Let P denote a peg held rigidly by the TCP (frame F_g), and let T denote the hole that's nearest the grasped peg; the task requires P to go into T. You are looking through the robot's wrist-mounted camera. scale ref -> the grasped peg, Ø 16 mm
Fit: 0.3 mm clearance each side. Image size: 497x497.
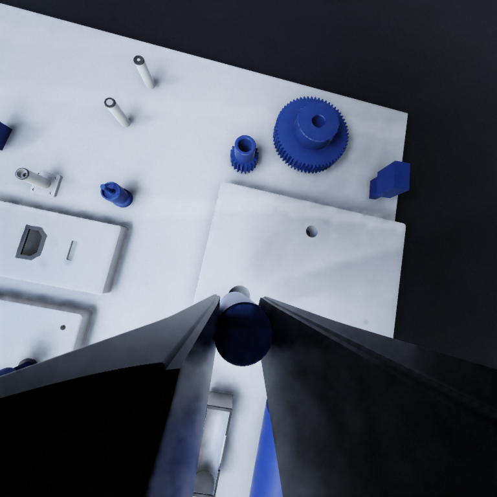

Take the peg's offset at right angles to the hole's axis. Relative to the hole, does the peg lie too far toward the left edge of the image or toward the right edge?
It lies too far toward the left edge.
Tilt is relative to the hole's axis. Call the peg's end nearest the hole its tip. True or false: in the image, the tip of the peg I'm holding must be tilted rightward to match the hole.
True
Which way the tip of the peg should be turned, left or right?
It should be turned to the right.
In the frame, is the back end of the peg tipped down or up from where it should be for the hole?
up
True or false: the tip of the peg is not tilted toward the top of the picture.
True
